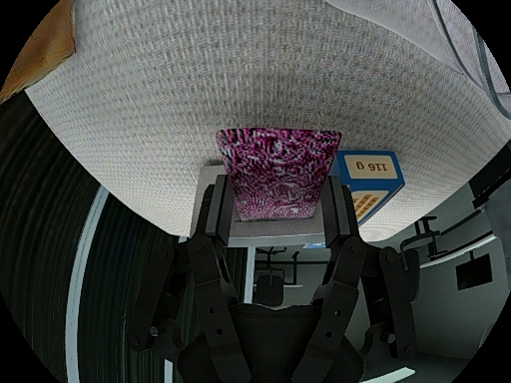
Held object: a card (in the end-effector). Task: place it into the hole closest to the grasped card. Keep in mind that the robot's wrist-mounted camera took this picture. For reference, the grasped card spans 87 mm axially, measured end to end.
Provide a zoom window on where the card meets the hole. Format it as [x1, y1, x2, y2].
[210, 100, 350, 240]
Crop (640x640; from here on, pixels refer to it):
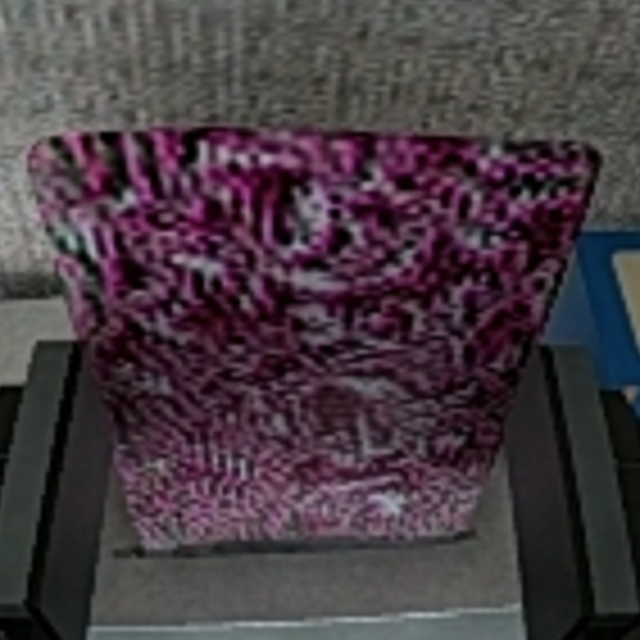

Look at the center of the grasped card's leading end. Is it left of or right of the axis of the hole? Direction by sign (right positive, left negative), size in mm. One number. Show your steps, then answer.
Leading end at (306, 540), hole at (295, 543)
Gap along the axis ≈ 2.0 mm
Pushed straight in, it lands at (305, 544)
Its miss has a component of 10.2 px right
Scale that way ≈ 5.63 px/mm
Offset = 10.2 / 5.63 = 1.8 mm
Final answer: 1.8

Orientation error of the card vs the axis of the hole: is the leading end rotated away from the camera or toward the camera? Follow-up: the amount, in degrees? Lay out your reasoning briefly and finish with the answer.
Leading end at (306, 540)
50 mm back along its center line: (312, 368)
If it were straight, that would be at (310, 386)
The difference has a component of 18.2 px away from the camera
At about 6.73 px/mm, that's 18.2 / 6.73 = 2.7 mm
Its back end leans asin(2.7 / 50) = 3° that way, so its leading end points toward the camera
Final answer: toward, 3°
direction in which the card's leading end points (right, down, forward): [0.08, 0.55, 0.83]
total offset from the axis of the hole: 1.8 mm
